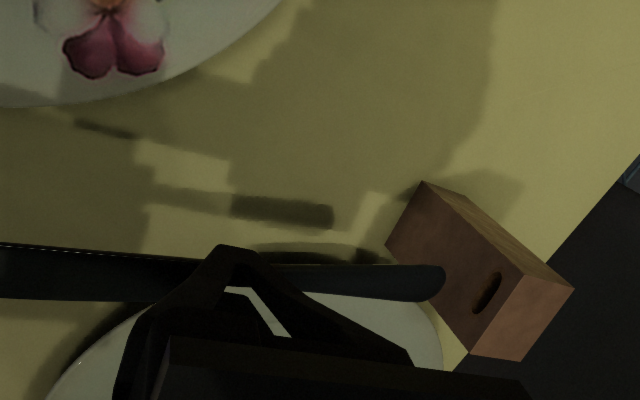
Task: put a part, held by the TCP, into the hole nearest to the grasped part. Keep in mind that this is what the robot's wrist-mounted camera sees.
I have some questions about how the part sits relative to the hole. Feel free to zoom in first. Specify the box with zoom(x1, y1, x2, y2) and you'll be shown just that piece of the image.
zoom(270, 150, 510, 390)
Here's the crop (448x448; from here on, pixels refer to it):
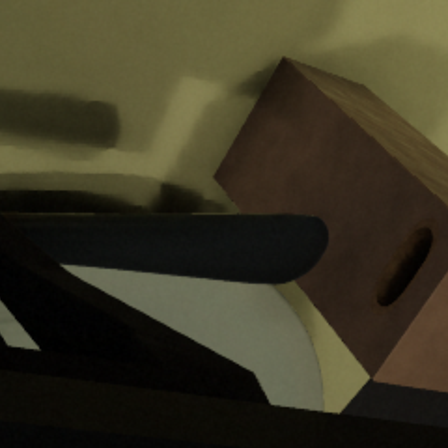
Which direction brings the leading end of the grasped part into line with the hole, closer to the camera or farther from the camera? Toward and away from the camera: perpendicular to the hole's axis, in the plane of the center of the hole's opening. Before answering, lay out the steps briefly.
Leading end at (323, 251), hole at (403, 267)
Gap along the axis ≈ 25.0 mm
Pushed straight in, it lands at (392, 267)
Its miss has a component of 11.0 px farther from the camera
Scale that way ≈ 3.04 px/mm
Offset = 11.0 / 3.04 = 3.6 mm
Answer: closer
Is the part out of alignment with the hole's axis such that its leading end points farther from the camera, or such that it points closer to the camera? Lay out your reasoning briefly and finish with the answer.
If it were straight, the part would be seen about 46° from end-on
It's seen about 43° from end-on
Its rear end leans 46 - 43 = 3° closer to the camera, so its leading end points farther from the camera
Answer: farther
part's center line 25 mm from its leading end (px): (248, 248)
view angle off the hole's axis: 42°
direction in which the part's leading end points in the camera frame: [0.83, 0.12, 0.55]
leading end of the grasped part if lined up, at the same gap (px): (334, 250)
